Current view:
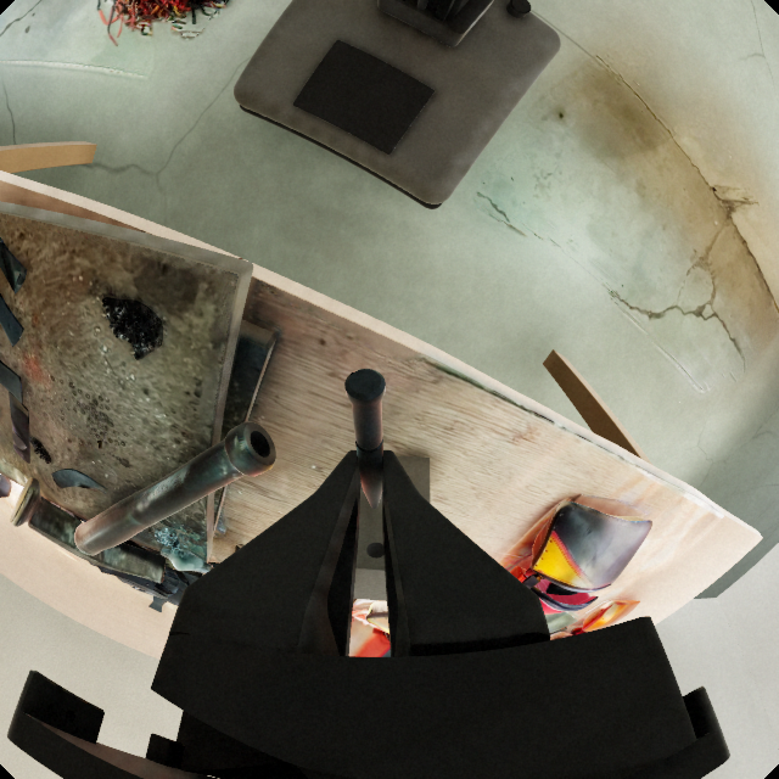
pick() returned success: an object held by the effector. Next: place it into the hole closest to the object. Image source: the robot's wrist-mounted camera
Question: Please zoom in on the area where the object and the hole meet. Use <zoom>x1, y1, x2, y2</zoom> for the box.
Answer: <zoom>300, 430, 450, 580</zoom>
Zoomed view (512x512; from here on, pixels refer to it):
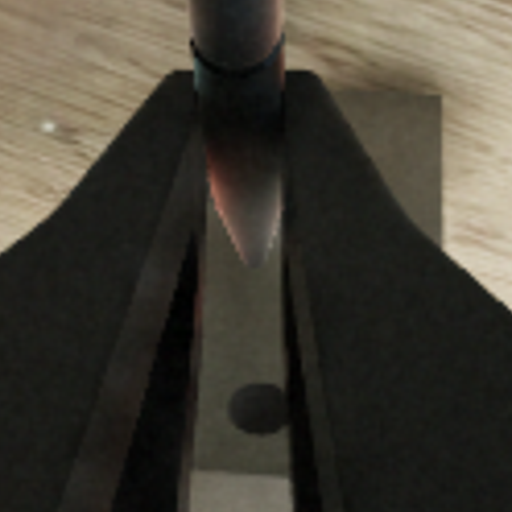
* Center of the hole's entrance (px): (260, 408)
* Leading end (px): (254, 256)
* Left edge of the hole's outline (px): (227, 409)
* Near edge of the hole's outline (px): (261, 435)
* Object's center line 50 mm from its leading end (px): (238, 50)
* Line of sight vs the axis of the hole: 34°
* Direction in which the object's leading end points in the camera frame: [-0.01, 0.61, 0.79]
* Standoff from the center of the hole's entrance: 32.9 mm
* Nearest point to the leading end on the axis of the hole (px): (254, 255)
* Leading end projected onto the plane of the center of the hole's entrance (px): (260, 409)
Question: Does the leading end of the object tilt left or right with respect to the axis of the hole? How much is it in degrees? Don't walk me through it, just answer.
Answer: Right, 1°
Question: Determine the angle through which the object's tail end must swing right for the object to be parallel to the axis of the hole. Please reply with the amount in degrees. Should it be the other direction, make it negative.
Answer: +1
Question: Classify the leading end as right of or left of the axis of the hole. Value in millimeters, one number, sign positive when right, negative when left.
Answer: 0.0
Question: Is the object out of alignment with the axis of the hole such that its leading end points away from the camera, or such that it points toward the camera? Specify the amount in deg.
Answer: Away, 21°
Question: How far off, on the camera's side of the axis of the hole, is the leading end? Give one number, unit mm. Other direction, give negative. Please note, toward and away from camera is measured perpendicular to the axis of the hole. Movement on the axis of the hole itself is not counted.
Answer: +0.1
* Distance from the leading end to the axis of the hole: 0.1 mm
